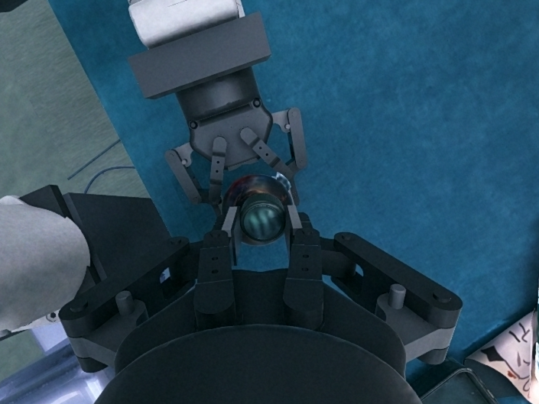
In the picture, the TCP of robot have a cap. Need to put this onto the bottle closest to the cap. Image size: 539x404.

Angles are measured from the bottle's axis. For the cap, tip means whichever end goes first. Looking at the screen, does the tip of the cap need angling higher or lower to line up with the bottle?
Lower
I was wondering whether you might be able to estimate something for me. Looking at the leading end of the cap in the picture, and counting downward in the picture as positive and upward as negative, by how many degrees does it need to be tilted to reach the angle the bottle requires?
+23°
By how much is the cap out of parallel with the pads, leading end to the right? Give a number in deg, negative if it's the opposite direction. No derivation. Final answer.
0
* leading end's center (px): (262, 212)
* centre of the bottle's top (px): (254, 211)
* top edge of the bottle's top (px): (254, 193)
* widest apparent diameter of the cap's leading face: 43 px
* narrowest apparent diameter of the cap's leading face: 39 px
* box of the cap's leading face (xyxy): [241, 192, 284, 231]
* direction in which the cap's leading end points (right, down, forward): [-0.01, -0.43, 0.90]
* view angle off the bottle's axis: 3°
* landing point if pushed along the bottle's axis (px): (263, 212)
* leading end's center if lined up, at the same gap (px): (253, 212)
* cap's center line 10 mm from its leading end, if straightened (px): (262, 212)
